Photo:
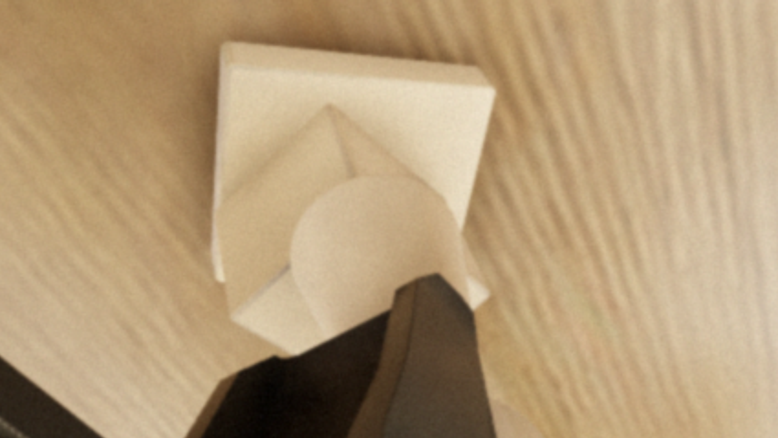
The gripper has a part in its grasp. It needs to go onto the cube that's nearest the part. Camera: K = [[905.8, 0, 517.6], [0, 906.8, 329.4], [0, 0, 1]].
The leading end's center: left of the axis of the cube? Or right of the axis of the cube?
right
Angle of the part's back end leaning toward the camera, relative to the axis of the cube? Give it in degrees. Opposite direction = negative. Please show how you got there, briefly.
If it were straight, the part would be seen about 37° from end-on
It's seen about 31° from end-on
Its back end leans 37 - 31 = 6° toward the camera, so its leading end points away from the camera
Final answer: 6
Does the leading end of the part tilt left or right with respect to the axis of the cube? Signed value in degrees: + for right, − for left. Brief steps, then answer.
Leading end at (377, 251)
10 mm back along its center line: (389, 287)
If it were straight, that would be at (391, 294)
The difference has a component of 0.7 px left
At about 7.46 px/mm, that's 0.7 / 7.46 = 0.1 mm
Its back end leans asin(0.1 / 10) = 1° that way, so its leading end points right
Final answer: 1
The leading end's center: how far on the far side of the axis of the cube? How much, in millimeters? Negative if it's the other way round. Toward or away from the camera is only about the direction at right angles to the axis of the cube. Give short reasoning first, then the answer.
Leading end at (377, 251), cube at (366, 308)
Gap along the axis ≈ 6.6 mm
Pushed straight on, it lands at (368, 225)
Its miss has a component of 78.6 px toward the camera
Scale that way ≈ 5.14 px/mm
Offset = 78.6 / 5.14 = 15.3 mm
Final answer: -15.3
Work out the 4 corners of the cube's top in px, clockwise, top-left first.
(226, 321), (363, 193), (494, 296), (369, 402)
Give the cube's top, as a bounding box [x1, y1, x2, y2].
[226, 193, 494, 402]
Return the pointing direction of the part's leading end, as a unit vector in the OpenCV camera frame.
[-0.28, -0.55, 0.78]
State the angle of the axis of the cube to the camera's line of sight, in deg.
41
